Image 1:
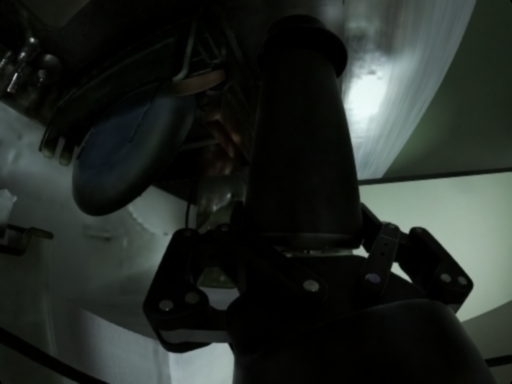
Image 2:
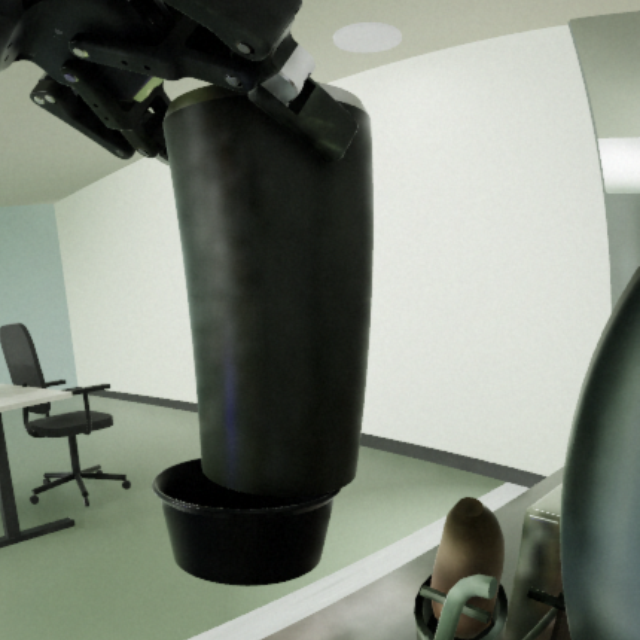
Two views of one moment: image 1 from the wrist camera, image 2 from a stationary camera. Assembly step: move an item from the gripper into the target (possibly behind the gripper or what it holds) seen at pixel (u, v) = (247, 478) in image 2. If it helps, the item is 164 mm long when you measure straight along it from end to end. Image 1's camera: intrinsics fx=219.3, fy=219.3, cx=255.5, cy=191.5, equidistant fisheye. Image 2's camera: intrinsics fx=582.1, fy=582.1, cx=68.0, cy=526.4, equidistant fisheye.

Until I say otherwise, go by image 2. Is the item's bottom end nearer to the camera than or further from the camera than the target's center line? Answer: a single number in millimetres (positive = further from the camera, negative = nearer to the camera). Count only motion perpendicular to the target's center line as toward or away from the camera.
5
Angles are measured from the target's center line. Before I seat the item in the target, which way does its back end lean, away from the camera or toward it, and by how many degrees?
Toward the camera, by 3 degrees.
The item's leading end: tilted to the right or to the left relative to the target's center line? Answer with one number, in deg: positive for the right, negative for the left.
-2
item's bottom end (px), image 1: (298, 76)
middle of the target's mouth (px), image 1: (303, 63)
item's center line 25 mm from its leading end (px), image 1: (300, 94)
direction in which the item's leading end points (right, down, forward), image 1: [0.06, -0.96, 0.29]
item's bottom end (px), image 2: (279, 467)
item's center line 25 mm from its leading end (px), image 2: (279, 413)
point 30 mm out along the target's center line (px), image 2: (244, 412)
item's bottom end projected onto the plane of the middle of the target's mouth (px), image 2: (279, 474)
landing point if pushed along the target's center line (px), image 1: (298, 74)
